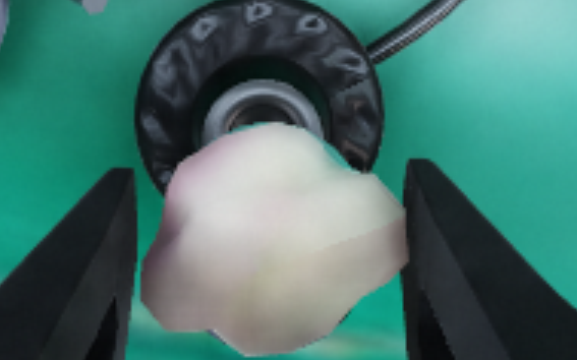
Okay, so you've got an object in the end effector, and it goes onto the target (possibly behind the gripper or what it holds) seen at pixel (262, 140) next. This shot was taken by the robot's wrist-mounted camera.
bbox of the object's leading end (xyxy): [170, 122, 367, 322]
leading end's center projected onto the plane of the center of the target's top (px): (262, 167)
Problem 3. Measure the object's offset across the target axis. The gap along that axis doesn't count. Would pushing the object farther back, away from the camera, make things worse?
Yes
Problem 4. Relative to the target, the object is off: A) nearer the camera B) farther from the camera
B
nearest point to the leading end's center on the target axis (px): (268, 190)
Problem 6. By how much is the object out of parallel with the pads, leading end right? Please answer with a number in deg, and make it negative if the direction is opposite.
1
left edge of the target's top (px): (200, 148)
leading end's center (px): (268, 221)
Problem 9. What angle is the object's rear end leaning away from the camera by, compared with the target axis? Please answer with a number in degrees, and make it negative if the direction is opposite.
-4
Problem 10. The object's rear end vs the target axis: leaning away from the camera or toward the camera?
toward
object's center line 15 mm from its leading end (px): (266, 270)
